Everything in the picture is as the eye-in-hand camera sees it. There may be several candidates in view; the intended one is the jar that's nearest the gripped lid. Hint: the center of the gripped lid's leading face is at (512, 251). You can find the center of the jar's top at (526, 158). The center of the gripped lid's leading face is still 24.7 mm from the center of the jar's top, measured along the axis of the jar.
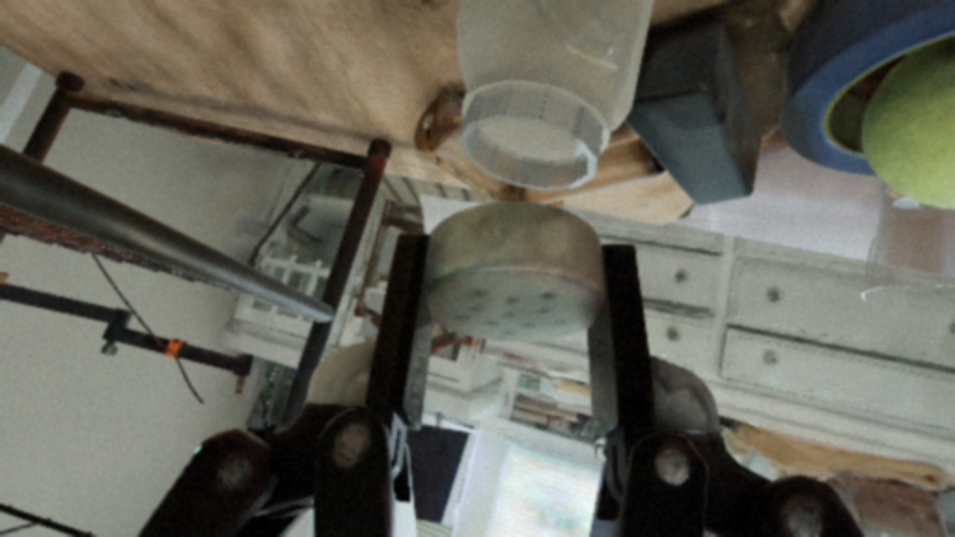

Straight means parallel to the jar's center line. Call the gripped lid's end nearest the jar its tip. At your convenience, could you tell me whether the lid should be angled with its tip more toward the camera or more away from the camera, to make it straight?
Toward
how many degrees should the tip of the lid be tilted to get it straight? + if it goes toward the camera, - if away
+17°
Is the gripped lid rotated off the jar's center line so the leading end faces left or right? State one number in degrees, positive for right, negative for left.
-11
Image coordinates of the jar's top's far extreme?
(519, 187)
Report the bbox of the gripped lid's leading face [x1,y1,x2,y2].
[426, 198, 601, 290]
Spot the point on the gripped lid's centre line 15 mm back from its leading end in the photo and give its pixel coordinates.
(511, 309)
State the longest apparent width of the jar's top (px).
141 px
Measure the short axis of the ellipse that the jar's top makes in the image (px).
68 px
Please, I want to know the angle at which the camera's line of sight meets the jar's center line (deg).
62 degrees
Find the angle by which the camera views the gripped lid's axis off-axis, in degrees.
58 degrees
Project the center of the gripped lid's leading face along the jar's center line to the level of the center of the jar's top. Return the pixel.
(535, 159)
